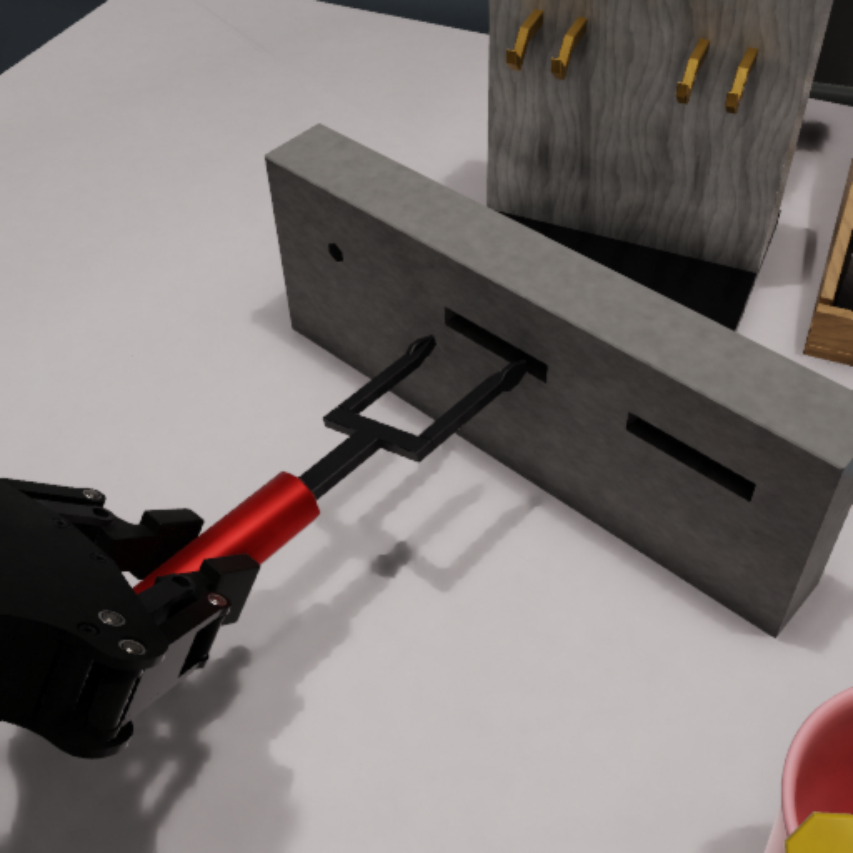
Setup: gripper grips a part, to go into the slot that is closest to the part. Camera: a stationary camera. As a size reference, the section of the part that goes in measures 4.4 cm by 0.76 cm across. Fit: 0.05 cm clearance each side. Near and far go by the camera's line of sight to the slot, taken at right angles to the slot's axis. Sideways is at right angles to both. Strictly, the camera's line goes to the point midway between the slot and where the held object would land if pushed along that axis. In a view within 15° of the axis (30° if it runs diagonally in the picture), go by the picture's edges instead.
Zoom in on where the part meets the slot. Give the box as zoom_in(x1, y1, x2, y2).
zoom_in(170, 120, 640, 590)
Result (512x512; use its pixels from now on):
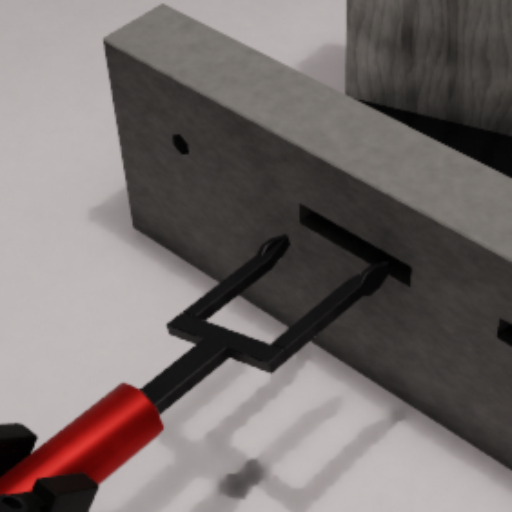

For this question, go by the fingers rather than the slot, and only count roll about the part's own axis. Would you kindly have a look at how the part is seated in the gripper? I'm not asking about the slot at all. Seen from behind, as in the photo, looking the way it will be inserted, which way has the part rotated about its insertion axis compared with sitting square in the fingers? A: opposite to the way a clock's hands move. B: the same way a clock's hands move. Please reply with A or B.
A

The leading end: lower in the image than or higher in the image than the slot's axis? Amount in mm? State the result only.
2 mm higher

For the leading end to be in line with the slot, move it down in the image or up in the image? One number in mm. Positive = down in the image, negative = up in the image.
2

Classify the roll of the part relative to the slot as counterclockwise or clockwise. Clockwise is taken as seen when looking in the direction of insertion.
counterclockwise

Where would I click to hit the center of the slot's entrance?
(353, 244)

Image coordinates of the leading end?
(335, 252)

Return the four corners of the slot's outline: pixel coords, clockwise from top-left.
(299, 202), (411, 267), (410, 287), (299, 223)

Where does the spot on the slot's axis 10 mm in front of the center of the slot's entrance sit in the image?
(332, 261)

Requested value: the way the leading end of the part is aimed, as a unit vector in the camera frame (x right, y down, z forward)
[0.67, -0.55, 0.50]

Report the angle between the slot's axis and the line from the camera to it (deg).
55

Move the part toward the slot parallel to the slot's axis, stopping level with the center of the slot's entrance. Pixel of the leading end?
(349, 241)

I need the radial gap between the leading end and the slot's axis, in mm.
2
